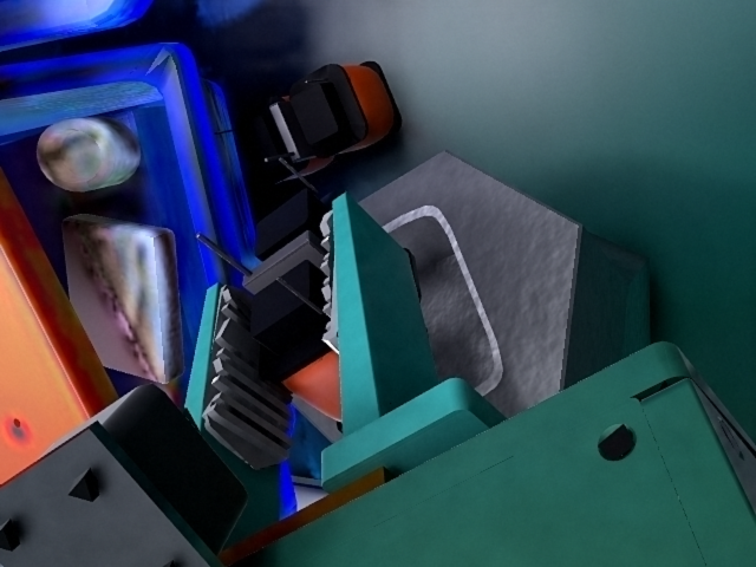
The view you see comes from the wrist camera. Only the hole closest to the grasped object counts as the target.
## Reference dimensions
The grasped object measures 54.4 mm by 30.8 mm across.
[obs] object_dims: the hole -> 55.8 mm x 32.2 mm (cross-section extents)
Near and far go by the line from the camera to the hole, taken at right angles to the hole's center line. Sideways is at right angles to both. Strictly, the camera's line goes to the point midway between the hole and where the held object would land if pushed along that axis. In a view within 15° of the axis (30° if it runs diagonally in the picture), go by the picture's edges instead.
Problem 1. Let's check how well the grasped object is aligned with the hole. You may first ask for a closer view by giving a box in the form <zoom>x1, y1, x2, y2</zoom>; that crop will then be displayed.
<zoom>140, 100, 570, 530</zoom>
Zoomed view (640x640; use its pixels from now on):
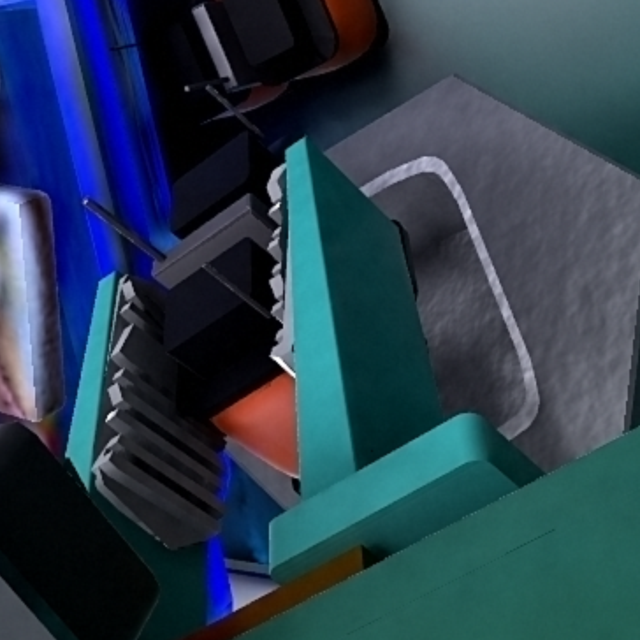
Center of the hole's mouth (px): (412, 315)
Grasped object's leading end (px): (356, 354)
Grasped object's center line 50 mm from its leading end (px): (154, 191)
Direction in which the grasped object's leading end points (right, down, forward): [0.63, 0.54, 0.56]
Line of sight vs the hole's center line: 32°
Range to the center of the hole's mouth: 22.7 cm
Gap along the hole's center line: 12.4 mm
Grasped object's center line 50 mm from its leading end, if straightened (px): (187, 263)
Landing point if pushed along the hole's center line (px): (388, 371)
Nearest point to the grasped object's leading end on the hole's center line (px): (381, 295)

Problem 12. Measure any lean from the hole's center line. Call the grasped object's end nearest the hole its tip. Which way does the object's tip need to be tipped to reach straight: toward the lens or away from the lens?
Away from the lens, by 20°.

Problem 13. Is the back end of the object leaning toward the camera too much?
No

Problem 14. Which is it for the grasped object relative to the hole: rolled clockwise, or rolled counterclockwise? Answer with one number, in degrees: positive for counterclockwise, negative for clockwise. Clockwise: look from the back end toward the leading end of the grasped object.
0

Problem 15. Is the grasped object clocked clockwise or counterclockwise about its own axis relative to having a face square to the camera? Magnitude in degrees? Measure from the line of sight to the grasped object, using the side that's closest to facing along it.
Clockwise, 31°

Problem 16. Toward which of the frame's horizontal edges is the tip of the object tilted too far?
Toward the bottom edge

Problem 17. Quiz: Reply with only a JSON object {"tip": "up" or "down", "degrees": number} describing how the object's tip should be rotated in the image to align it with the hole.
{"tip": "up", "degrees": 8}
